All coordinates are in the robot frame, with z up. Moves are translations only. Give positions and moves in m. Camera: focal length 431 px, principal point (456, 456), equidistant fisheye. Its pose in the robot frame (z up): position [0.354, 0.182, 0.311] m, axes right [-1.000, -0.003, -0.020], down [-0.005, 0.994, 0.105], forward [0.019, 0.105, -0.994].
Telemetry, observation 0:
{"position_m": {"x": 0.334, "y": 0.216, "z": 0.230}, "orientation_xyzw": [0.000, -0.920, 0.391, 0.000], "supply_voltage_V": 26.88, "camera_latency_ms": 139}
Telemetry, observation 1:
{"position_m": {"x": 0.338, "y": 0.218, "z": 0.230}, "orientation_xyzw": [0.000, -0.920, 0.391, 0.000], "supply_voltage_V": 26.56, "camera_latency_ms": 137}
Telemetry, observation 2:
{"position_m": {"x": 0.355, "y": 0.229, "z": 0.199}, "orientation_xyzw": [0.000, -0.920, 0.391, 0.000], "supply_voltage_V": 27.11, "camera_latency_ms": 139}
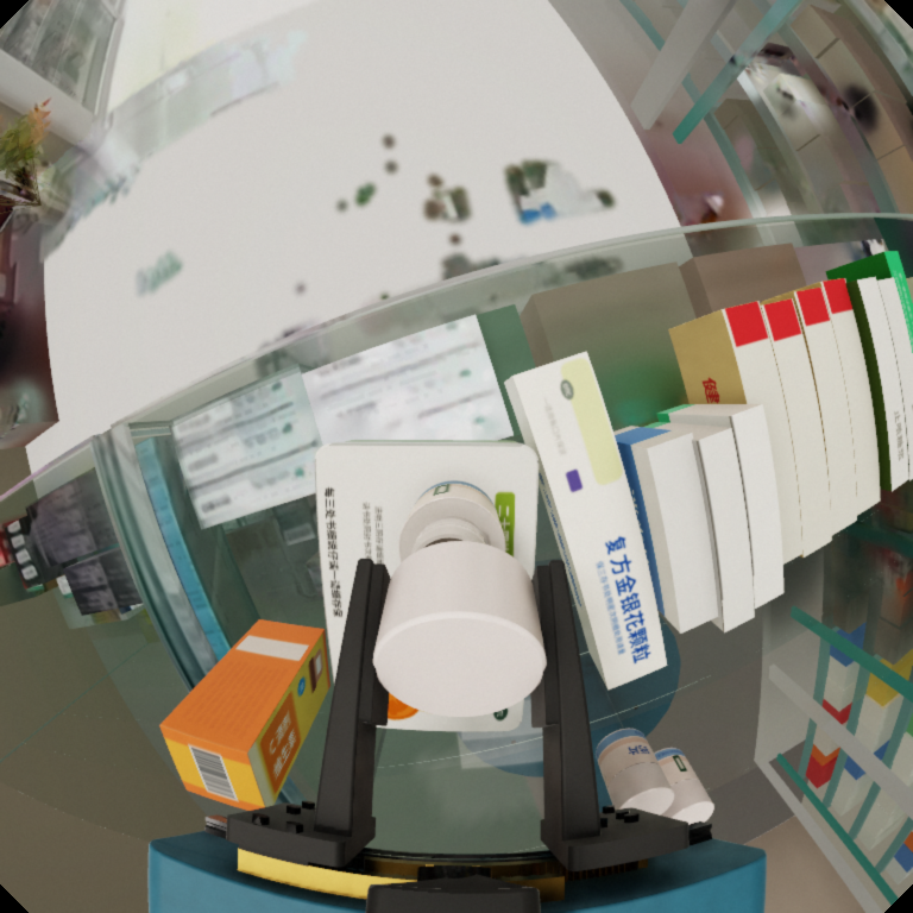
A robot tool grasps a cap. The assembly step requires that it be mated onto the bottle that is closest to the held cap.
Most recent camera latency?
139 ms
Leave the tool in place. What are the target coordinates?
{"x": 0.355, "y": 0.229, "z": 0.199}
